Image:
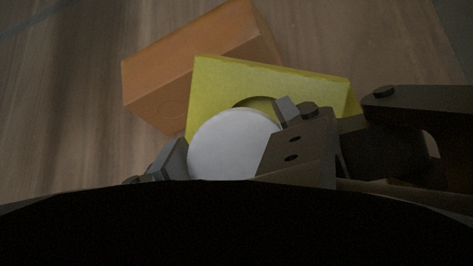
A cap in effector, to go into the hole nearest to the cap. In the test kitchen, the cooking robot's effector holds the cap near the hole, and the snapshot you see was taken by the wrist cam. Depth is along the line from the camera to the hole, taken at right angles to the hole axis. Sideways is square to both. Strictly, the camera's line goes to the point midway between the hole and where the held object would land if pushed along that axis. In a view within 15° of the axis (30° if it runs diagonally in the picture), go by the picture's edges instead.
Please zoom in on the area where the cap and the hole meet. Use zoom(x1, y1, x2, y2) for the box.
zoom(140, 40, 340, 240)
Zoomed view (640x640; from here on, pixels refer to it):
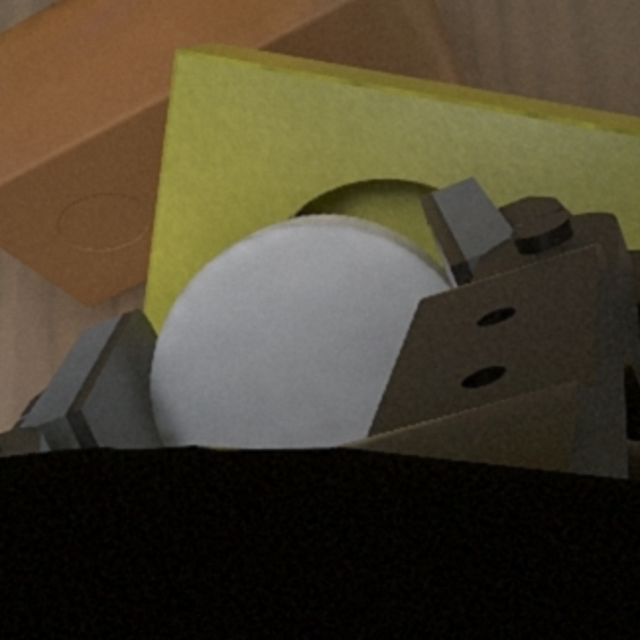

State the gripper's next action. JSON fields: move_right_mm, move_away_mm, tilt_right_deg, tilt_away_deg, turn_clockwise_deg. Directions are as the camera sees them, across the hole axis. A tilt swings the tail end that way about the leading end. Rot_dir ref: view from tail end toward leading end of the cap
{"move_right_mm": 4.1, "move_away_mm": 2.2, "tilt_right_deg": -3, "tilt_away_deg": 11, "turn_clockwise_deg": 0}

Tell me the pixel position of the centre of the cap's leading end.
[326, 364]

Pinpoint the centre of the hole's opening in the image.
[388, 321]

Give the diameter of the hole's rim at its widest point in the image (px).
287

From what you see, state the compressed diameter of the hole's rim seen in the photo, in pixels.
272

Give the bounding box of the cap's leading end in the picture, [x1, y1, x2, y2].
[177, 214, 477, 510]

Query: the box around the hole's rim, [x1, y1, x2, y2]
[250, 179, 533, 455]

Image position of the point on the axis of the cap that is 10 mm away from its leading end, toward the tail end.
[321, 379]

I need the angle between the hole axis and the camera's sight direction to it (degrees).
17.4

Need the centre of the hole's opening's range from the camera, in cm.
18.8 cm

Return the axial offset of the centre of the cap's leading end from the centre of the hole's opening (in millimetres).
35.5

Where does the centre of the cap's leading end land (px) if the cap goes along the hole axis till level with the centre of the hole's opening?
[372, 294]

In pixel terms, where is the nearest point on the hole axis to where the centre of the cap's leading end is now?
[345, 396]
